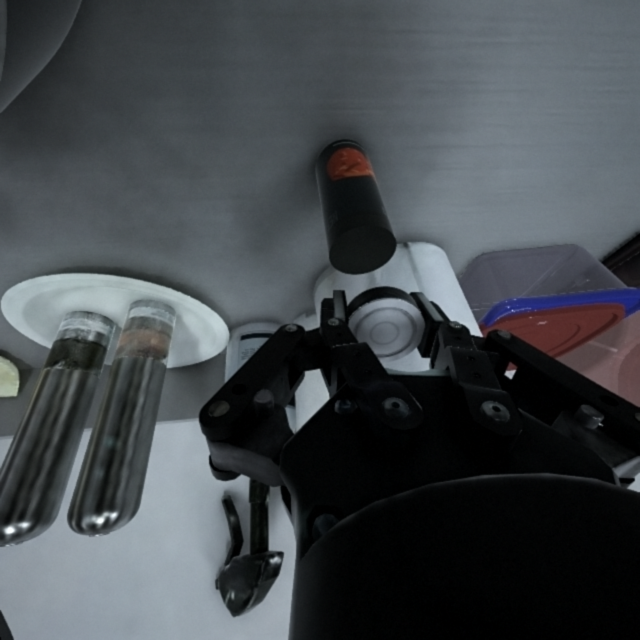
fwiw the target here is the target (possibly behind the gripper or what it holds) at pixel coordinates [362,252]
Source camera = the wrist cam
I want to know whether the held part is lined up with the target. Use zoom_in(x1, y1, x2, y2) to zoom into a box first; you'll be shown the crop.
zoom_in(280, 180, 490, 390)
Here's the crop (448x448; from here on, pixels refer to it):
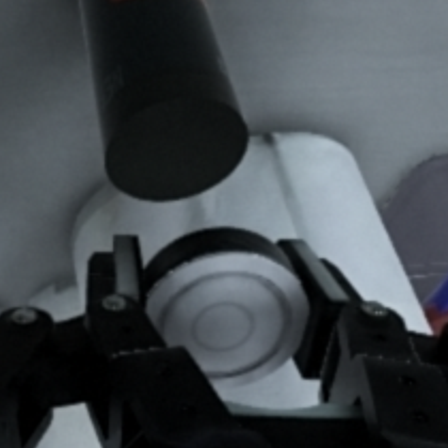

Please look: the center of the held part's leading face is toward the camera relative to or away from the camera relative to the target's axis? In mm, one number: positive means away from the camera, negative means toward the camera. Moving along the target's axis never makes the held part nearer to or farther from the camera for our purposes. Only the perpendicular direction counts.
9

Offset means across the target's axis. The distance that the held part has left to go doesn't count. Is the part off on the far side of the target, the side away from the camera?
Yes

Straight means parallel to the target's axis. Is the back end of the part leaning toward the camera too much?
Yes

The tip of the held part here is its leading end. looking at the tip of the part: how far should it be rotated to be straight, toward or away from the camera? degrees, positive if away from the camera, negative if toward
-25.6°
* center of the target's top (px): x=176, y=154
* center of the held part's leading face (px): x=213, y=297
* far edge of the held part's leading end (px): x=228, y=355
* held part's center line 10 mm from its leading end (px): x=220, y=320
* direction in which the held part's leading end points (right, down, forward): [0.01, -0.57, 0.82]
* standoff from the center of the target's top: 41 mm
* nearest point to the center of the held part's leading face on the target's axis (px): x=206, y=280
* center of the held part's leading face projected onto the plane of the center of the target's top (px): x=183, y=175
